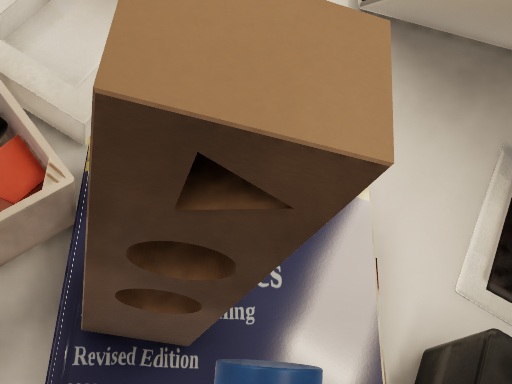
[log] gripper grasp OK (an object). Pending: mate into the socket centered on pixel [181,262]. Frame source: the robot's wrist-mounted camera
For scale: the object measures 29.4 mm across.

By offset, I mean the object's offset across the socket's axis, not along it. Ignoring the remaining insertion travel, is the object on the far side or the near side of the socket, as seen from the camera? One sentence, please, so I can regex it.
It is on the near side.

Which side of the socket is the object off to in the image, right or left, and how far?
Right, 29 mm

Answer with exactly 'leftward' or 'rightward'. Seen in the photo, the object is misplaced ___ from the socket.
rightward

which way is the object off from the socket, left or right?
right

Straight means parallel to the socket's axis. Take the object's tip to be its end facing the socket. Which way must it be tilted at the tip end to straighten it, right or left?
right

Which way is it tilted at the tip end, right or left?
left

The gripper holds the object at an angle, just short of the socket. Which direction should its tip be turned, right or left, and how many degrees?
Right, 2 degrees

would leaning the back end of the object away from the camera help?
no
